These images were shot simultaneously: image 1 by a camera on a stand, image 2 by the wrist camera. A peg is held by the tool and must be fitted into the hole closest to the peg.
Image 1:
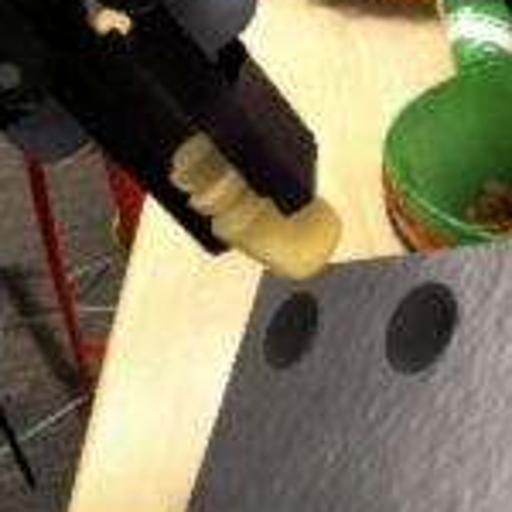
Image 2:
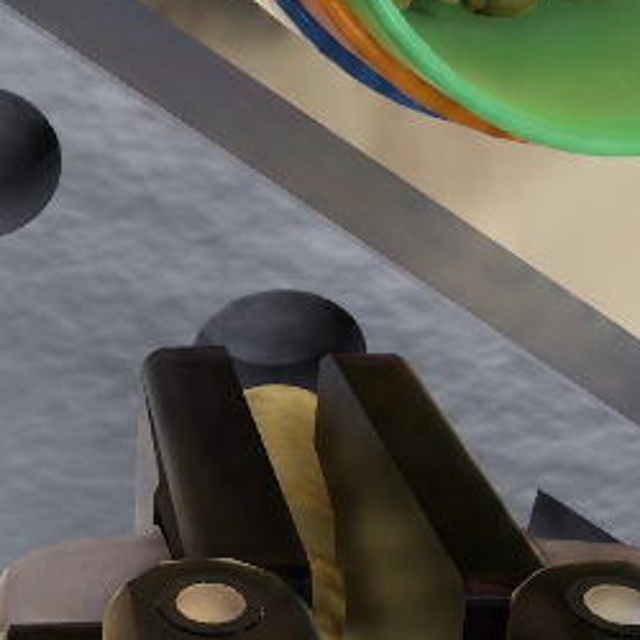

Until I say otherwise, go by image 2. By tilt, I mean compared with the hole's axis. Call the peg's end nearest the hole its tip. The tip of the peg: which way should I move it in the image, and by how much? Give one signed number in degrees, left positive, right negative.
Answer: -3°

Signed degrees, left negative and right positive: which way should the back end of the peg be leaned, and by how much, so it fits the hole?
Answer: -3°

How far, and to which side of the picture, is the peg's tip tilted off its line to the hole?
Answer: 3° to the left

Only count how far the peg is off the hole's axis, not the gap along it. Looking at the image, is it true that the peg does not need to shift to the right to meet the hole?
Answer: No

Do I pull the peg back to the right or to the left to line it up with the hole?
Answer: right

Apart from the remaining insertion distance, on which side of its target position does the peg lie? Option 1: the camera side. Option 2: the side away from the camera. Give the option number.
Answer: 1
